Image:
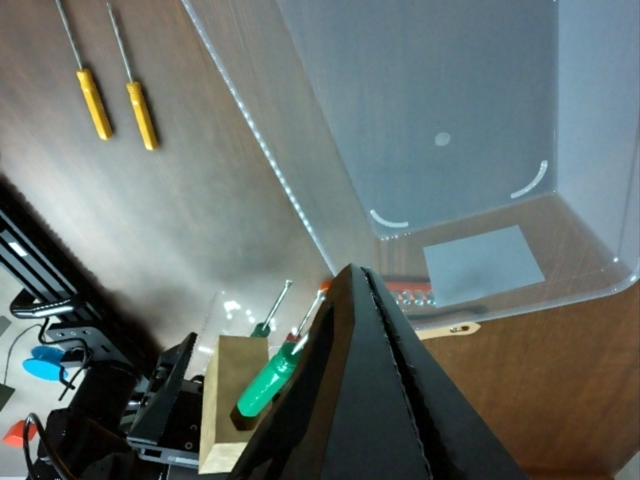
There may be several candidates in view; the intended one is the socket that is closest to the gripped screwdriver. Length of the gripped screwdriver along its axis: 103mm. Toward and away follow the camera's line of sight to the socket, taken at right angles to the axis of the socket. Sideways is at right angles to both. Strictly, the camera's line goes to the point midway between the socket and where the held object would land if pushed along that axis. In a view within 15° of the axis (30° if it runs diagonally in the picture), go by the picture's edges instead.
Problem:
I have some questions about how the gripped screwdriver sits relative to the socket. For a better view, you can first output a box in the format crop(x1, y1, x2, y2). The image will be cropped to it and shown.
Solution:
crop(190, 330, 310, 450)
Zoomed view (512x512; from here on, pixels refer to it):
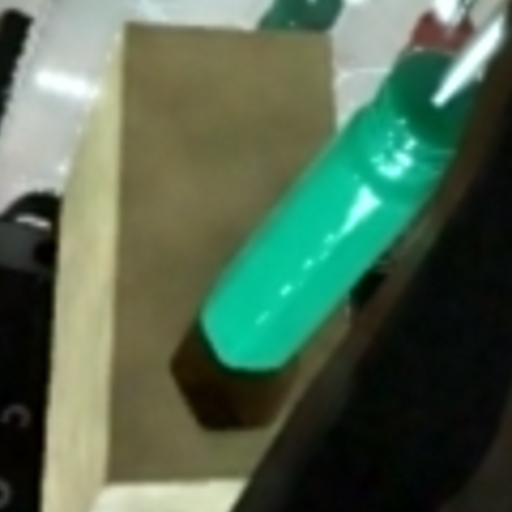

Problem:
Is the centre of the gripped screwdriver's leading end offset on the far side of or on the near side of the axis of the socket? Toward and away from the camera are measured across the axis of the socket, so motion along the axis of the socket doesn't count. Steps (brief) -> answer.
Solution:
Leading end at (245, 326), socket at (236, 364)
Gap along the axis ≈ 14.4 mm
Pushed straight in, it lands at (216, 375)
Its miss has a component of 19.7 px to the near side
Scale that way ≈ 8.73 px/mm
Offset = 19.7 / 8.73 = 2.3 mm
So: near side

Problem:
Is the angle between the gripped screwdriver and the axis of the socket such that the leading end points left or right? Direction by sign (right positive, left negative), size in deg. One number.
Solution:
-5

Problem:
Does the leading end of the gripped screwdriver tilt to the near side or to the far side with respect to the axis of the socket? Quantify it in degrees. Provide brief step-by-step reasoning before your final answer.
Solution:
If it were straight, the gripped screwdriver would be seen about 25° from end-on
It's seen about 29° from end-on
Its tail end leans 29 - 25 = 4° to the far side, so its leading end points to the near side
So: 4 deg to the near side

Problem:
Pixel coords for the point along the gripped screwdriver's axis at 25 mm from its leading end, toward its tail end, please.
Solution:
(330, 226)

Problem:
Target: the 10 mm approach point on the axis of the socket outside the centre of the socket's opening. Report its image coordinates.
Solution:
(256, 331)

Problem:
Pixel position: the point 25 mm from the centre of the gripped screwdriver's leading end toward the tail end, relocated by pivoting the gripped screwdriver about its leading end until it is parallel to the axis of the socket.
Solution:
(303, 229)
